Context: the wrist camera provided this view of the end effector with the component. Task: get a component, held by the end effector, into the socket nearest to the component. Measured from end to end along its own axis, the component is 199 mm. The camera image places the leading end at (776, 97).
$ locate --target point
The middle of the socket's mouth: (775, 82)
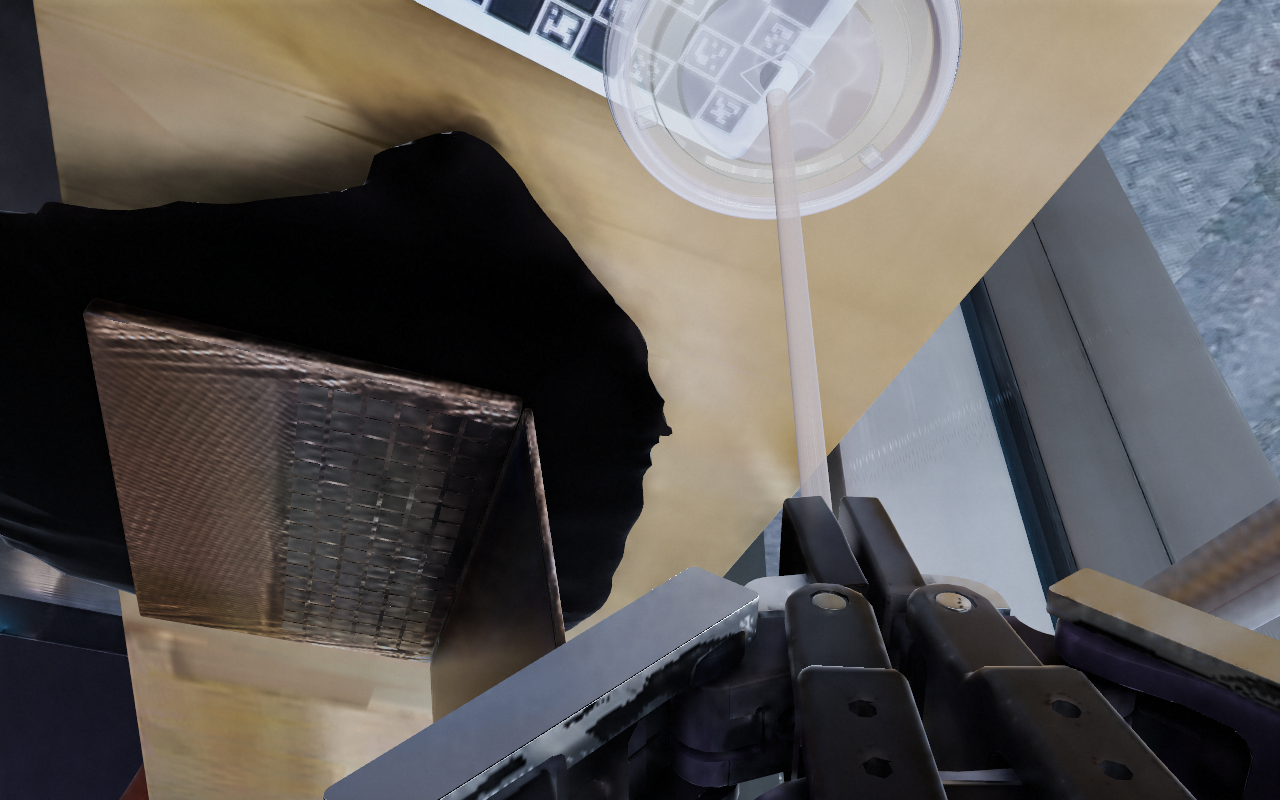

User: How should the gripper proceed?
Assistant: Swing the component's back end 8° to the near side, pivoting on its leading end. Shift the component 2.9 mm to the far side. Then slide it straight in.
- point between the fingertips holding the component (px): (826, 545)
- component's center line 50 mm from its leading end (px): (789, 230)
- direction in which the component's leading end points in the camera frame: [0.02, -0.84, 0.55]
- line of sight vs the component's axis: 39°
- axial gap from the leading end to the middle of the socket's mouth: 13.4 mm
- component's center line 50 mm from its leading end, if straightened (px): (790, 206)
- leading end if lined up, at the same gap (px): (778, 106)
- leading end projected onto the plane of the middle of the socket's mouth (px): (773, 72)
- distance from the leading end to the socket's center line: 2.9 mm
